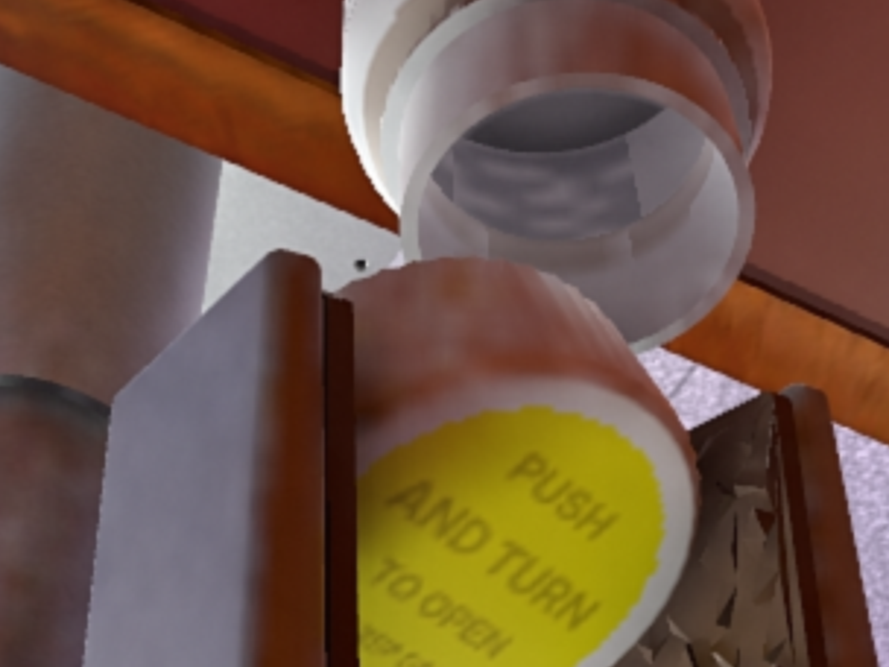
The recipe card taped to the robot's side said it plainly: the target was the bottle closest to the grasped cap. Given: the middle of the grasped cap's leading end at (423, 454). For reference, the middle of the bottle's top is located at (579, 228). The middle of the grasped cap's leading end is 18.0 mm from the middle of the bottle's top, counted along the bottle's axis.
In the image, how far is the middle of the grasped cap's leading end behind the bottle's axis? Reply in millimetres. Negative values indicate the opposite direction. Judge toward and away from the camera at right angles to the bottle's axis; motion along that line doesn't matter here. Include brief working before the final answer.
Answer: Leading end at (423, 454), bottle at (579, 228)
Gap along the axis ≈ 18.0 mm
Pushed straight on, it lands at (421, 320)
Its miss has a component of 79.3 px away from the viewer
Scale that way ≈ 9.14 px/mm
Offset = 79.3 / 9.14 = 8.7 mm
=> 8.7

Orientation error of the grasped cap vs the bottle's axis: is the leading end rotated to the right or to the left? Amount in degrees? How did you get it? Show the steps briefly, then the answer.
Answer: Leading end at (423, 454)
10 mm back along its center line: (463, 529)
If it were straight, that would be at (425, 541)
The difference has a component of 38.0 px to the right
At about 12.98 px/mm, that's 38.0 / 12.98 = 2.9 mm
Its tail end leans asin(2.9 / 10) = 17° that way, so its leading end points to the left
=> Left, 17°

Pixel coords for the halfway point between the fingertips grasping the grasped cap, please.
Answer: (482, 401)

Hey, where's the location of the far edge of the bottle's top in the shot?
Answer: (585, 367)

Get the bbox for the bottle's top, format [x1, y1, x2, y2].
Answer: [399, 72, 756, 366]

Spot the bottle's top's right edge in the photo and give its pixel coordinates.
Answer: (757, 215)

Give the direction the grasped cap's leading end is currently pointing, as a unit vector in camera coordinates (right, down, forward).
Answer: [-0.38, -0.53, 0.75]

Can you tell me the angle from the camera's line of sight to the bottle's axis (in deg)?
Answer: 35°

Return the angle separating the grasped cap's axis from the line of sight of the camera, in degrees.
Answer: 41°
